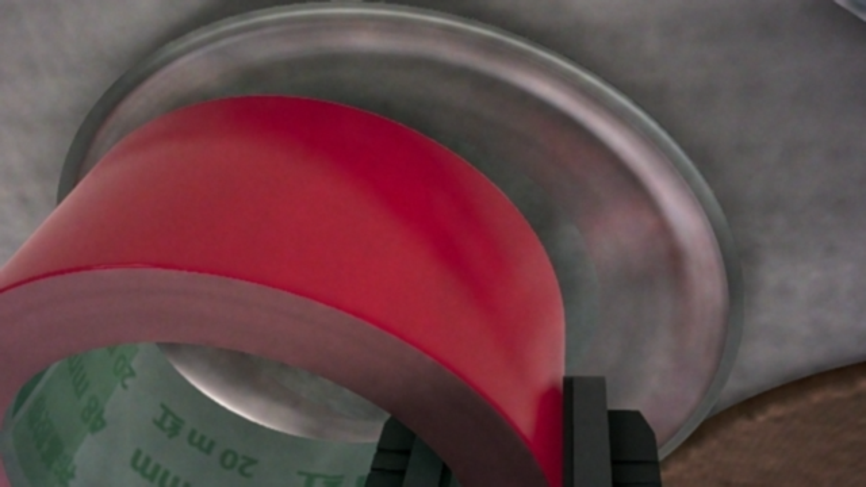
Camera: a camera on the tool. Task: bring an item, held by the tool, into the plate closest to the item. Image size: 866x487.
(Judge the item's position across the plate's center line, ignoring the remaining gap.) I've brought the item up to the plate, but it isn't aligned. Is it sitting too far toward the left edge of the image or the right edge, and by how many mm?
The left edge, 15 mm

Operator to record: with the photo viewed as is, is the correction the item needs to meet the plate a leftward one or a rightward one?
Rightward

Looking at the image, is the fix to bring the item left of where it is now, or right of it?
The fix is to bring it right.

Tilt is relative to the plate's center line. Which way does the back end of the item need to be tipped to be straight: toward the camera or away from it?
The back end needs to be tipped away from the camera.

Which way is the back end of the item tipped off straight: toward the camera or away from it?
The back end is tipped toward the camera.

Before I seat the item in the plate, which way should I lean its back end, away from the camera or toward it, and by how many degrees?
Away from the camera, by 2 degrees.

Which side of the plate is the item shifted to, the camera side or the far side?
The camera side, 1 mm.

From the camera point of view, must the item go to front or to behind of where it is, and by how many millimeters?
To behind, 1 mm
